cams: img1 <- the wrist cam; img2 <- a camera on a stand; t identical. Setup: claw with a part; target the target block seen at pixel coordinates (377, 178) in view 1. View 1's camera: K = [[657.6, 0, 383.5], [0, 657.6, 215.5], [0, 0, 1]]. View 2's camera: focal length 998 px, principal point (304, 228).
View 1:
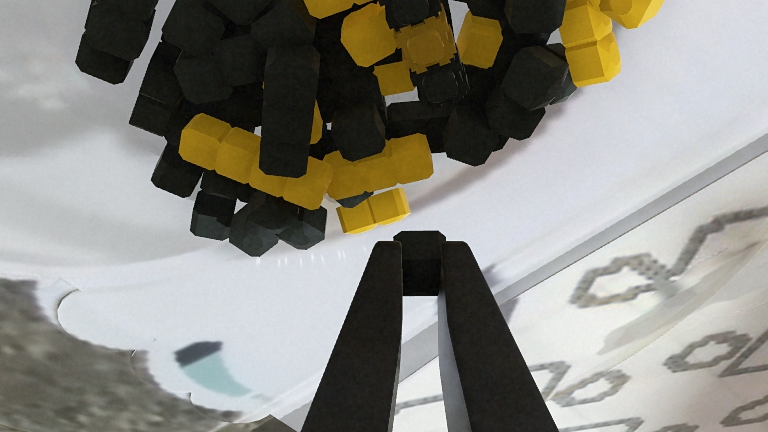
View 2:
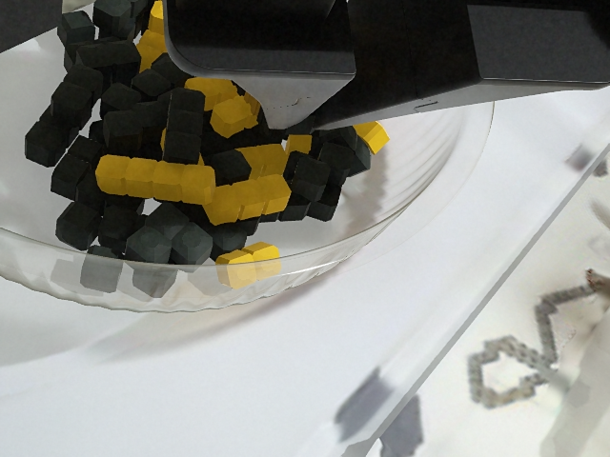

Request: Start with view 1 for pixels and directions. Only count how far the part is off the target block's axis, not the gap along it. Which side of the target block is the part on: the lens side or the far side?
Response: the lens side

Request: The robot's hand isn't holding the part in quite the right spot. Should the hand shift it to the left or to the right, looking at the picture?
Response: It should shift it to the left.
